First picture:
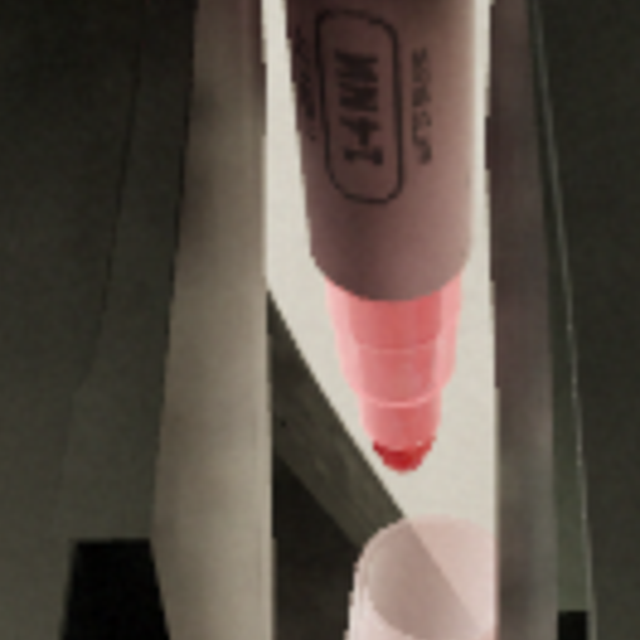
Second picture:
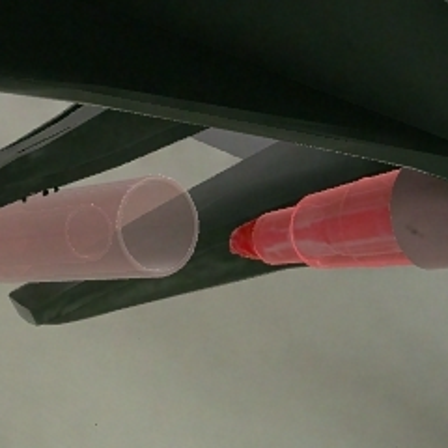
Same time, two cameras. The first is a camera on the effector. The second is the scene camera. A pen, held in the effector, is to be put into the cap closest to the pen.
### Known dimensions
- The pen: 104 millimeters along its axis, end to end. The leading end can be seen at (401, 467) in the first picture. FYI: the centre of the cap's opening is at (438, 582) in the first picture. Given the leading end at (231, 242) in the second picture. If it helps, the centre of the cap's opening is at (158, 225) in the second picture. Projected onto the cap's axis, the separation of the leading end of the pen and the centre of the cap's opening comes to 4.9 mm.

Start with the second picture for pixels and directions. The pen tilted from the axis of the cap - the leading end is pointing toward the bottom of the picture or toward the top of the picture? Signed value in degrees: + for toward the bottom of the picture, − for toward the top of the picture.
+4.0
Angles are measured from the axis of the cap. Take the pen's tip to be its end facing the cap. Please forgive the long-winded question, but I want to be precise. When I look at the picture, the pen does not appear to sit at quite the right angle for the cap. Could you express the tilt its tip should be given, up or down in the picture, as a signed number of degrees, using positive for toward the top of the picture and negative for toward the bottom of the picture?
+4.0°
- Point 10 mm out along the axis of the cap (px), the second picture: (210, 220)
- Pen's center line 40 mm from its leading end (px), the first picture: (382, 103)
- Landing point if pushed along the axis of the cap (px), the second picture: (206, 244)
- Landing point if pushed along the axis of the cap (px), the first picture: (396, 504)
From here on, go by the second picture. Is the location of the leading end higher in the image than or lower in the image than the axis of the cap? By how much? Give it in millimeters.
Lower, 3 mm
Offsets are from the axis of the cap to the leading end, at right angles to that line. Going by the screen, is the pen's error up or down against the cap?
The error is down on the screen.
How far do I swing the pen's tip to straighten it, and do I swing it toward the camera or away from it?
4.7°, away from the camera
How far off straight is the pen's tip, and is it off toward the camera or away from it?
4.7°, toward the camera
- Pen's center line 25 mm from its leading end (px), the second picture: (412, 213)
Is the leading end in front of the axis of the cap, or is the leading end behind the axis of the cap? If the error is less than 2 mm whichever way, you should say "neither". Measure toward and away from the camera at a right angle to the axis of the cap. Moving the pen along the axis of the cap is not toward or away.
Behind
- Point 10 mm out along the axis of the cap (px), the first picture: (451, 508)
